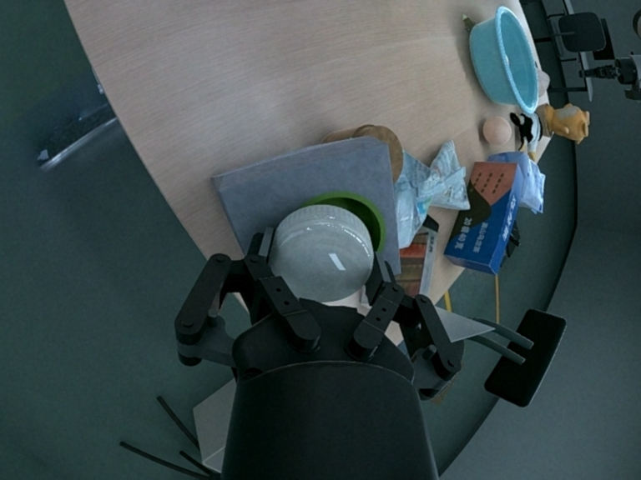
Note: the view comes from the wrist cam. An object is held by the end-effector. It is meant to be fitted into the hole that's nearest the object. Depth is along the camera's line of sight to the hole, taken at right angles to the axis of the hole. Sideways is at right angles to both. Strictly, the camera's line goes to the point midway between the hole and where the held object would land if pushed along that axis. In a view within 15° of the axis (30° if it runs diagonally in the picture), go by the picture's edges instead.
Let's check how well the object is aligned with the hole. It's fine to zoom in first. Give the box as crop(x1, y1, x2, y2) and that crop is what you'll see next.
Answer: crop(200, 110, 400, 310)
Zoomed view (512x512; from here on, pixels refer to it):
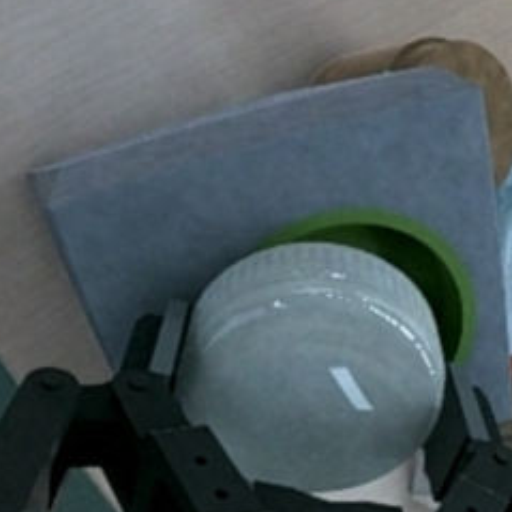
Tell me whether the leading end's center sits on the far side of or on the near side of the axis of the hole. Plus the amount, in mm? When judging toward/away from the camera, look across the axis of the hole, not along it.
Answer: Near side, 7.9 mm
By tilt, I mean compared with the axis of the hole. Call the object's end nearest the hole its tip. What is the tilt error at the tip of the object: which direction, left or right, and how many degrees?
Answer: Right, 13°
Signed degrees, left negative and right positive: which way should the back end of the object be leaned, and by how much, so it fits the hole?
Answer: +13°
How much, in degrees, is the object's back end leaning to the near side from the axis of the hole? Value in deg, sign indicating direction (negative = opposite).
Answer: 0
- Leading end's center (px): x=312, y=352
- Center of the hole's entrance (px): x=345, y=341
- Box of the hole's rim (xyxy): [220, 223, 462, 441]
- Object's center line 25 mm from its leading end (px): x=311, y=410
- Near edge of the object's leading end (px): x=262, y=249
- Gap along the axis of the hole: 10.3 mm
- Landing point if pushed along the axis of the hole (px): x=304, y=334
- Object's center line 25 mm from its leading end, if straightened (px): x=332, y=402
